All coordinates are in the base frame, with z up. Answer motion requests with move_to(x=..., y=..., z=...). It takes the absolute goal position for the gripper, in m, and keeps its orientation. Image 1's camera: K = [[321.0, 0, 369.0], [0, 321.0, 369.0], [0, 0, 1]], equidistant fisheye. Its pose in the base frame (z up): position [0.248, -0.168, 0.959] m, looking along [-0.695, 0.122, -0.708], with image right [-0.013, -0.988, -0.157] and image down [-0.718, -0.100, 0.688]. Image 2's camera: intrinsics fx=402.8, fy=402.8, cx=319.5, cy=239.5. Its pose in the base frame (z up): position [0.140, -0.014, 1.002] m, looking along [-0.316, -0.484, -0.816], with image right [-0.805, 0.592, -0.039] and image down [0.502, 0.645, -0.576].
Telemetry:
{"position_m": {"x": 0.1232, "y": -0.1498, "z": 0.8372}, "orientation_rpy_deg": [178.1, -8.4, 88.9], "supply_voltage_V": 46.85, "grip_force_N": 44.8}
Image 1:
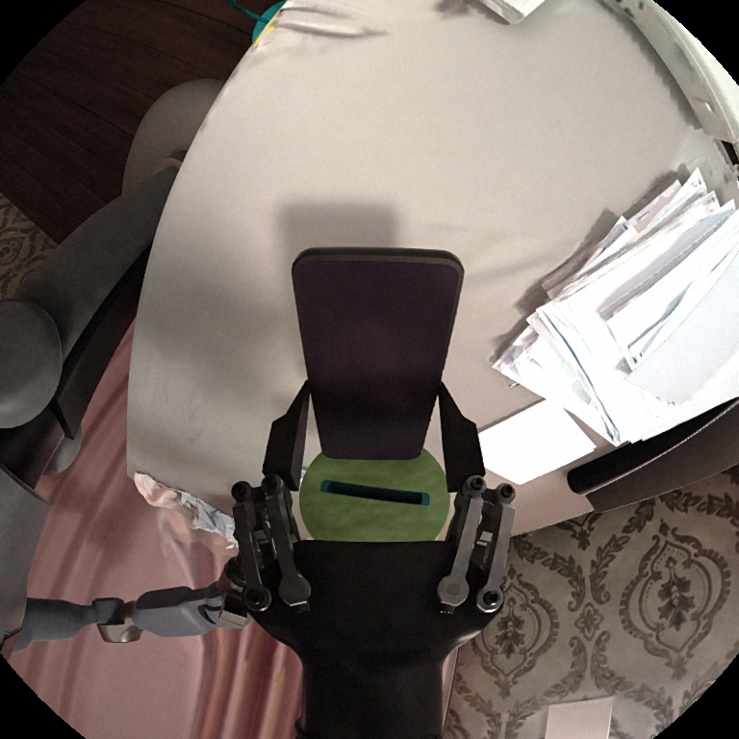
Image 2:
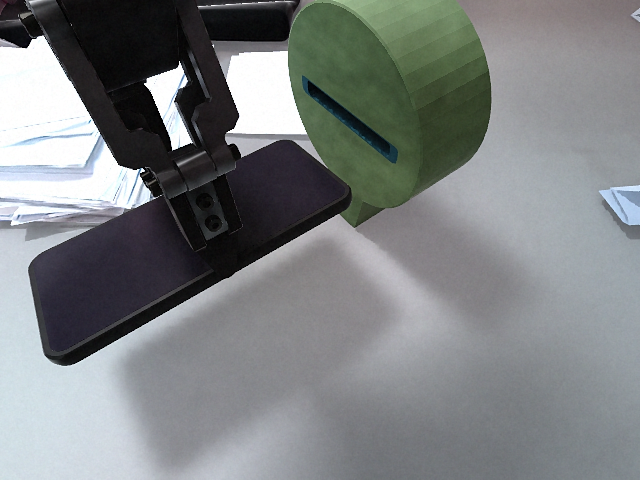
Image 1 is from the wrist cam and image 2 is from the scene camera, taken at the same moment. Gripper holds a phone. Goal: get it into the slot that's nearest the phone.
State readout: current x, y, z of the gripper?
{"x": 0.1232, "y": -0.1498, "z": 0.8372}
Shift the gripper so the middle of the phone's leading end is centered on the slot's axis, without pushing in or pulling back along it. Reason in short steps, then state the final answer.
Now at {"x": 0.1232, "y": -0.1498, "z": 0.8372}
Move by {"x": 0.0000, "y": -0.0053, "z": 0.0197}
x: 0.1232 + 0.0000 = 0.1232
y: -0.1498 - 0.0053 = -0.1551
z: 0.8372 + 0.0197 = 0.8569
Answer: move_to(x=0.1232, y=-0.1551, z=0.8569)
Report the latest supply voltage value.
46.85 V
